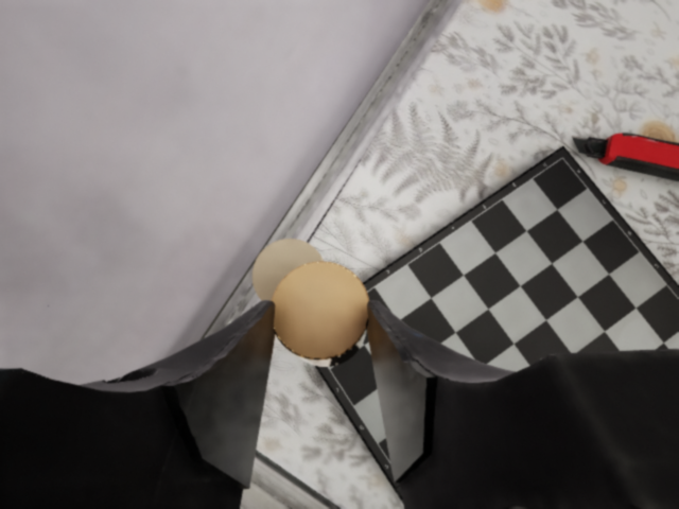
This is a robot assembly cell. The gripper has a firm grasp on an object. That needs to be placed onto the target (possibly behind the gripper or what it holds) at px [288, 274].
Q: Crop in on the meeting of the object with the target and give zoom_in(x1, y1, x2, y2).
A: zoom_in(190, 110, 500, 420)
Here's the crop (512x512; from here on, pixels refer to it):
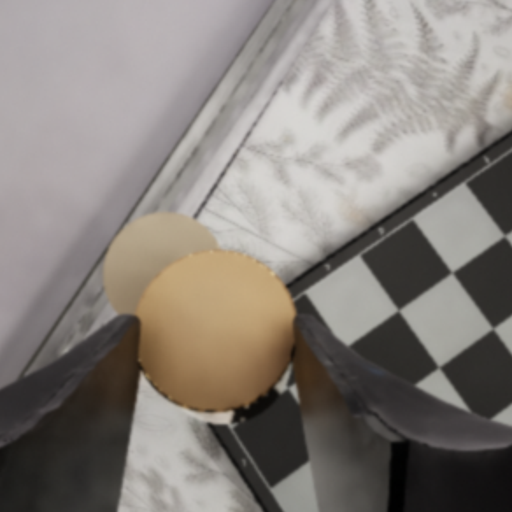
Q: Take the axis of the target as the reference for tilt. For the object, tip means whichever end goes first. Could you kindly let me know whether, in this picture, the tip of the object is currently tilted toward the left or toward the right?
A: The tip is tilted toward the right.
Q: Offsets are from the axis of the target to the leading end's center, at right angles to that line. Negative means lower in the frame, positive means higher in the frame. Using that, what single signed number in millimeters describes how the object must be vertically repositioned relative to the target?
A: +27.2 mm
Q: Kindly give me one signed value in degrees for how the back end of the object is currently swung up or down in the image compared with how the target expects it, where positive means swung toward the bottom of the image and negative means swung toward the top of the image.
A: -14.3°
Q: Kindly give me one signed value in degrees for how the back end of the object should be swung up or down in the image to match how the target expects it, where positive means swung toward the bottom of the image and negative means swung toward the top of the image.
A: +14.3°
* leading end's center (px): [225, 353]
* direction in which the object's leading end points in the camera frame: [0.04, 0.39, 0.92]
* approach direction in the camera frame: [0.00, 0.15, 0.99]
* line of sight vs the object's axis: 11.8°
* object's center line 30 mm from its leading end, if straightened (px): [220, 360]
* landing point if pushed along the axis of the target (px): [226, 351]
